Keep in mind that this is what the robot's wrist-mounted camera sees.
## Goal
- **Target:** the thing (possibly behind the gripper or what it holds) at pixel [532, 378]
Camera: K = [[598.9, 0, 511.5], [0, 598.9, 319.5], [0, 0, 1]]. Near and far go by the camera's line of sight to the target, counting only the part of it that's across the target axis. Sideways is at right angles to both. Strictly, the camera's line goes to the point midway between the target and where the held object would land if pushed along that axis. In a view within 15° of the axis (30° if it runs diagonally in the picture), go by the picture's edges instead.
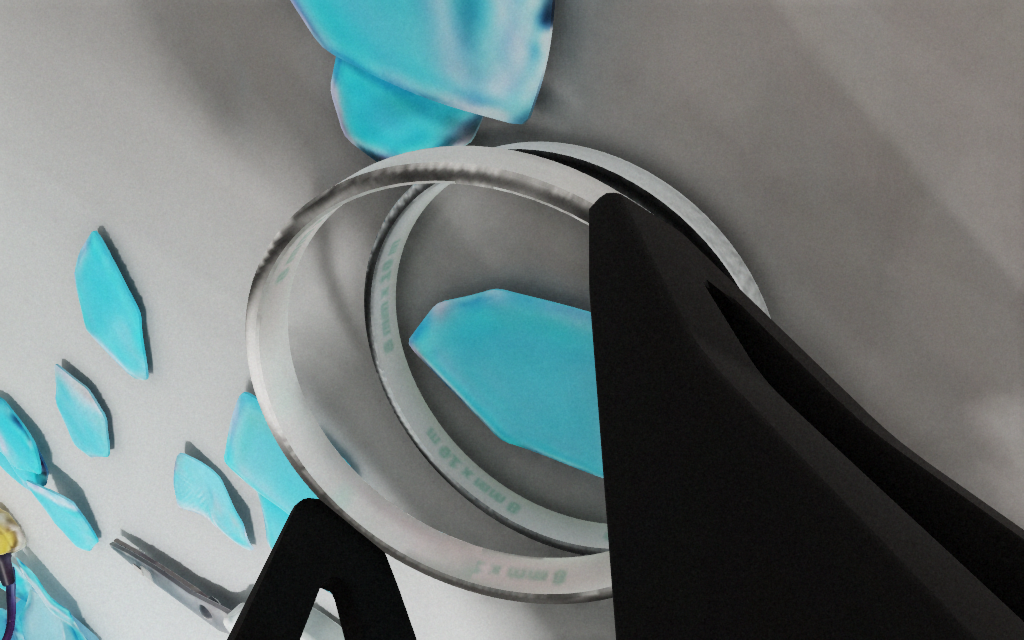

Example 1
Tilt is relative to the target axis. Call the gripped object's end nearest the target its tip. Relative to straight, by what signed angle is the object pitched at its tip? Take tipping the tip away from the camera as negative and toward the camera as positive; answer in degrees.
-6.0°

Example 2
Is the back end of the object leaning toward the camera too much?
Yes

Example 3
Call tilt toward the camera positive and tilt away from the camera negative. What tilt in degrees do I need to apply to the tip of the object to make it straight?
+6.0°

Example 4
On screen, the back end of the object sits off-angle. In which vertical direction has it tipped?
Down

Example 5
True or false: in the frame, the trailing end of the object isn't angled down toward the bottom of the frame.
False

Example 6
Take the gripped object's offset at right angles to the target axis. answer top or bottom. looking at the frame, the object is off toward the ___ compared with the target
top

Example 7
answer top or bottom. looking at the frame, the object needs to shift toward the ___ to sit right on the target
bottom

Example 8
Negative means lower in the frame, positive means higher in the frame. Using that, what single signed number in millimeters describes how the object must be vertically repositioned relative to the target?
-3.4 mm
